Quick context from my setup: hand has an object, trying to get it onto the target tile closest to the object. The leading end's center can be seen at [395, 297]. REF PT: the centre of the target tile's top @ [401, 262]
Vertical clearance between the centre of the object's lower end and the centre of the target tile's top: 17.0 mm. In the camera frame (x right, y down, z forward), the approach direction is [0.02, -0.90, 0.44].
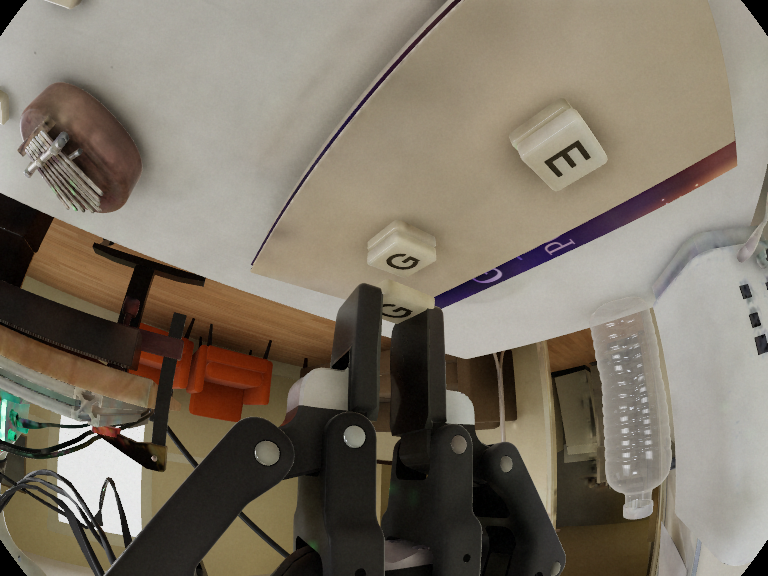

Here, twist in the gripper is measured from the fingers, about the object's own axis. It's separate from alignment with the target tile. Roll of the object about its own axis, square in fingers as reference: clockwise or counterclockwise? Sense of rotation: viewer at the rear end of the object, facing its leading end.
clockwise

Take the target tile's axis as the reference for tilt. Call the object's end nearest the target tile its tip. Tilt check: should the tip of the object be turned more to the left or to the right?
left

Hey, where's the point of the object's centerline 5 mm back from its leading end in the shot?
[393, 311]

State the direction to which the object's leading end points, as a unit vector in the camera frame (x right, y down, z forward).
[0.11, -0.89, 0.43]

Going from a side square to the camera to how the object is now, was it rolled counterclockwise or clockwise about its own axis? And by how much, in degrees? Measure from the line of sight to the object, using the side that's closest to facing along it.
33° clockwise

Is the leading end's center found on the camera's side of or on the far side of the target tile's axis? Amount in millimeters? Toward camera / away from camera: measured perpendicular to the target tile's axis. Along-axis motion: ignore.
6.6 mm to the camera's side

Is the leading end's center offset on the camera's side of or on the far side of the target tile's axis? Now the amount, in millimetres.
6.6 mm to the camera's side

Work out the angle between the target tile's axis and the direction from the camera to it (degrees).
59

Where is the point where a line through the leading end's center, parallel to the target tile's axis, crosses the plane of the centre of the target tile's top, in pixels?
[395, 253]
